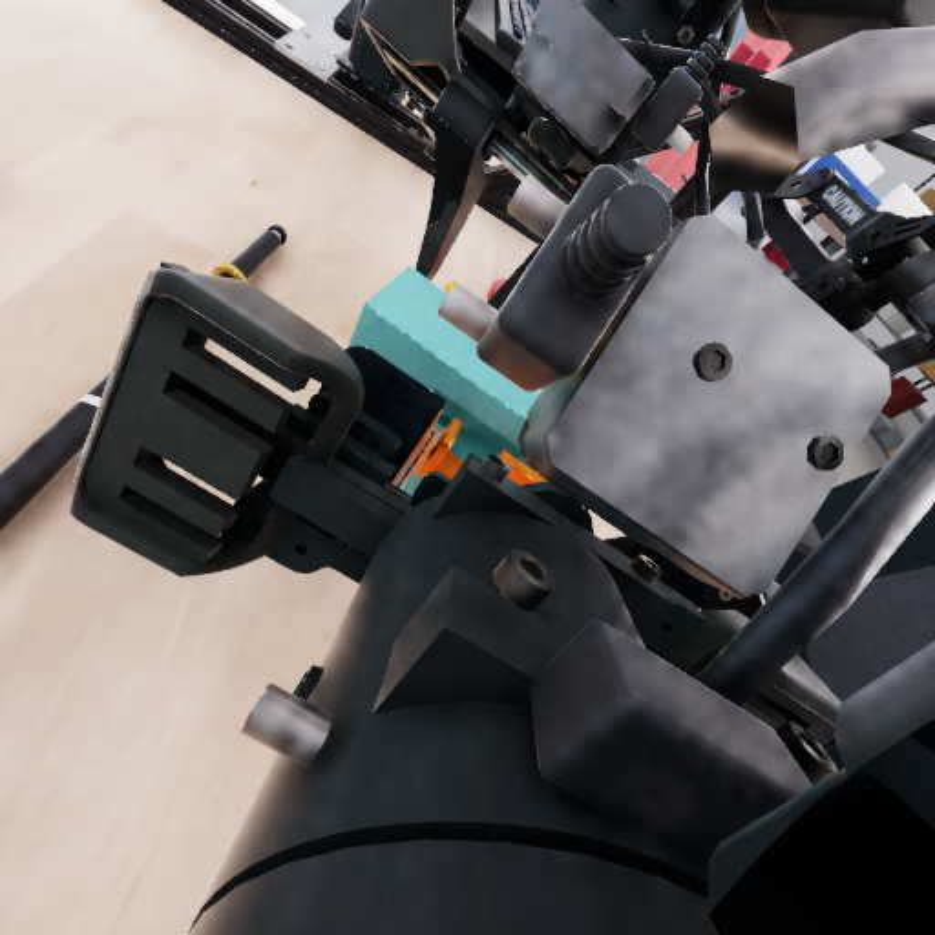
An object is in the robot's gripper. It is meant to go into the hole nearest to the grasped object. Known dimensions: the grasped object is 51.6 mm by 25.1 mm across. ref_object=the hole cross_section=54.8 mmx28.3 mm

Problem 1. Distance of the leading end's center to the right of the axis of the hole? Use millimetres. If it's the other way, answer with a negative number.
12.2
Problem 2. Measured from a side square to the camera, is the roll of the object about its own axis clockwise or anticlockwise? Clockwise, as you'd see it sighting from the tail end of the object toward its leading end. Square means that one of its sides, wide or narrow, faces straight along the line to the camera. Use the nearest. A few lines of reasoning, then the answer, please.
Across its leading end, its midline runs from (442, 431) to (534, 493)
Square to the camera, that would run from (437, 441) to (542, 485)
So it's rolled about 16° clockwise
Answer: Clockwise
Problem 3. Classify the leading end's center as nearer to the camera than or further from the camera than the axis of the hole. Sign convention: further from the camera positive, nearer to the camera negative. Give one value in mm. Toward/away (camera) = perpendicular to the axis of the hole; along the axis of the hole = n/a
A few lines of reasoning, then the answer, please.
Leading end at (489, 463), hole at (470, 442)
Gap along the axis ≈ 3.0 mm
Pushed straight in, it lands at (491, 459)
Its miss has a component of 6.4 px further from the camera
Scale that way ≈ 1.54 px/mm
Offset = 6.4 / 1.54 = 4.2 mm
Answer: 4.2
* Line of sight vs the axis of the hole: 45°
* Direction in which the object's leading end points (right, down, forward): [0.32, -0.67, 0.67]
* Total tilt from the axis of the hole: 1°
